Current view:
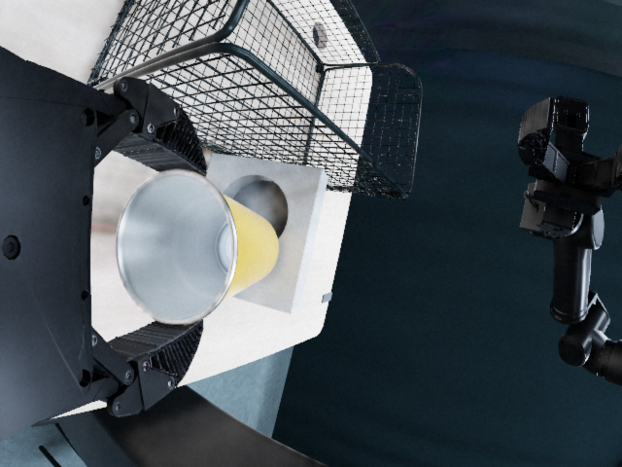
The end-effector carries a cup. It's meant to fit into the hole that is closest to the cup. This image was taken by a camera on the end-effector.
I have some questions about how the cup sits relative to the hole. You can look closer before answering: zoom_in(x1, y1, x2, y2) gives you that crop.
zoom_in(100, 80, 370, 350)
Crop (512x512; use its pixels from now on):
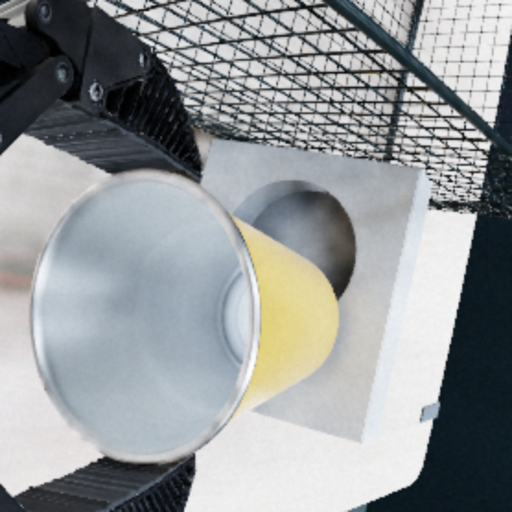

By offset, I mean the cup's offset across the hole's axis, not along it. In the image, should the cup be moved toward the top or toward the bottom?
Top

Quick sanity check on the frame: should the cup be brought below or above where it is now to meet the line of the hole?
Above
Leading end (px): [277, 318]
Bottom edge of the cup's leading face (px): [269, 381]
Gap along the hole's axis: 2 mm
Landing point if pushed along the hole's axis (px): [278, 318]
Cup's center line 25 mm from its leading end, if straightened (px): [254, 317]
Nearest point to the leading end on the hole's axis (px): [283, 251]
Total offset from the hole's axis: 30 mm
